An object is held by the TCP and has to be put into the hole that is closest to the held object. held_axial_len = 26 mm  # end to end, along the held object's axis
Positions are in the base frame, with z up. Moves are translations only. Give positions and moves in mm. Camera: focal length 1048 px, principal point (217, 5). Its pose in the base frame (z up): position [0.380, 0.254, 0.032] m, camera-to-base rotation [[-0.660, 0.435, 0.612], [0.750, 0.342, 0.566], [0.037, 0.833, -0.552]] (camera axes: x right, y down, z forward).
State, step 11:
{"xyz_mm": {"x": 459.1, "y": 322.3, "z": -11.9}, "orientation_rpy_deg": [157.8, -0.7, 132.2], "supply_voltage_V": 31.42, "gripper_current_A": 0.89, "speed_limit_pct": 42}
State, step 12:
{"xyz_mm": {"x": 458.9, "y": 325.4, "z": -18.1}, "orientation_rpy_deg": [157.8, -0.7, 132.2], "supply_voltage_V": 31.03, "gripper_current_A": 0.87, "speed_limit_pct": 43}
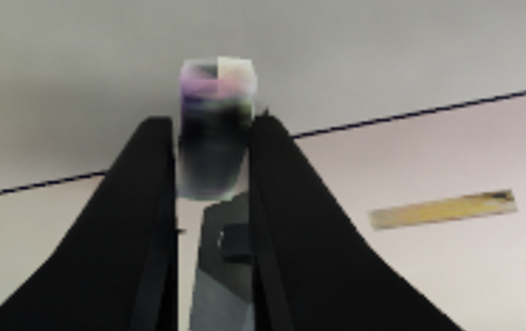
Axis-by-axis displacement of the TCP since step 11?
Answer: {"x": -0.2, "y": 3.1, "z": -6.2}

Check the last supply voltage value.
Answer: 31.03 V

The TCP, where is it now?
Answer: {"x": 458.9, "y": 325.4, "z": -18.1}
